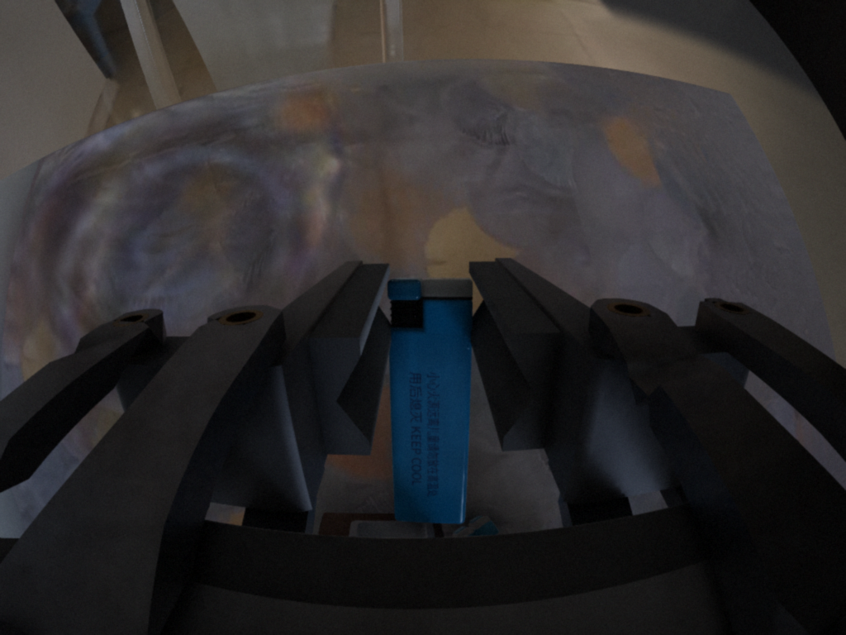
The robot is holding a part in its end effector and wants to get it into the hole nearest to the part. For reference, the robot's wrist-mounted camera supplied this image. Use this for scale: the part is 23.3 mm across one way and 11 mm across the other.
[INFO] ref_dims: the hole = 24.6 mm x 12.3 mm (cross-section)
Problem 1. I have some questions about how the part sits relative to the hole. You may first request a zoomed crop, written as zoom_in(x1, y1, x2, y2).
zoom_in(170, 225, 580, 635)
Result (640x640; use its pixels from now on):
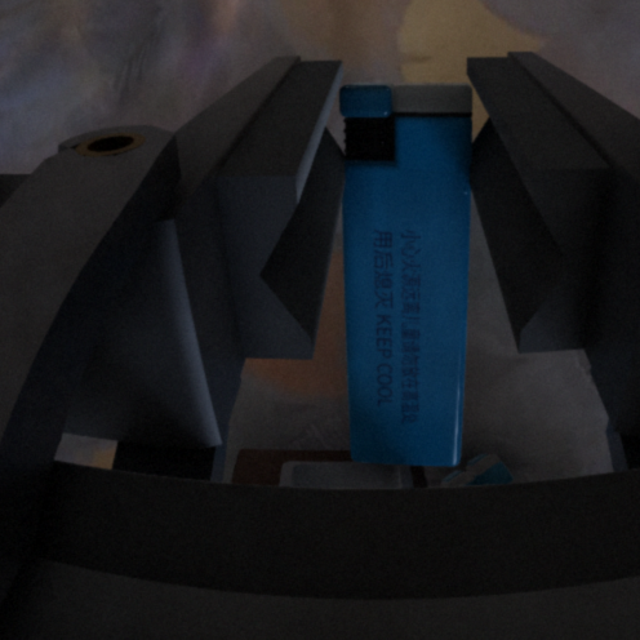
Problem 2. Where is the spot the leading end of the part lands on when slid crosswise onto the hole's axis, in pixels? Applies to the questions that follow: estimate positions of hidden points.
[344, 450]
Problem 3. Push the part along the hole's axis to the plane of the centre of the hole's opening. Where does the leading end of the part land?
[406, 482]
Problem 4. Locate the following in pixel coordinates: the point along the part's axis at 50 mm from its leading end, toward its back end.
[407, 237]
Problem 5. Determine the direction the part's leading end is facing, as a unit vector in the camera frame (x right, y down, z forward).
[0.00, 0.99, 0.15]
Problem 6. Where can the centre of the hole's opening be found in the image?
[345, 479]
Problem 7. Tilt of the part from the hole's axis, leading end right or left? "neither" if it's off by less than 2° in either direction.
neither
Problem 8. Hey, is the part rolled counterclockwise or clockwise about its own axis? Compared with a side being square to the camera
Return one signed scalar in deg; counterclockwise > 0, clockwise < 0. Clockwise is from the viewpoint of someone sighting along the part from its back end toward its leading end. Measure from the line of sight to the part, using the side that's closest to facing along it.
-4
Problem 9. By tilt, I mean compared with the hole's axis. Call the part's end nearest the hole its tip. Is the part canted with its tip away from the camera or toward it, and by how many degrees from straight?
Tip away from the camera, 3°
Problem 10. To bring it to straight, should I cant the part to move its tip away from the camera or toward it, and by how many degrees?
Tip toward the camera, 3°
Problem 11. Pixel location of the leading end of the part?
[406, 452]
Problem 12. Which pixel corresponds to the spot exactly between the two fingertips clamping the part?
[405, 118]
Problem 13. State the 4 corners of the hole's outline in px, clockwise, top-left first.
[293, 464], [398, 463], [403, 494], [289, 495]
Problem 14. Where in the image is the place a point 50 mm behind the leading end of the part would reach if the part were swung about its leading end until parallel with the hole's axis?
[409, 234]
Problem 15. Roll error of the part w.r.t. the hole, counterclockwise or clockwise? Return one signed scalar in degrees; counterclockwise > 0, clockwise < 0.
-9
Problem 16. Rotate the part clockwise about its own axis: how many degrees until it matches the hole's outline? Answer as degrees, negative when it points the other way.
-9
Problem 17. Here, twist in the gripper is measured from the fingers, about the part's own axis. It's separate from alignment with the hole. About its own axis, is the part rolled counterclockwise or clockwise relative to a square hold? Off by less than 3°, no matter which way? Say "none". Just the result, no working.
clockwise
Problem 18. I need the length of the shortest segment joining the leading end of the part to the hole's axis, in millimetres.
13.5 mm
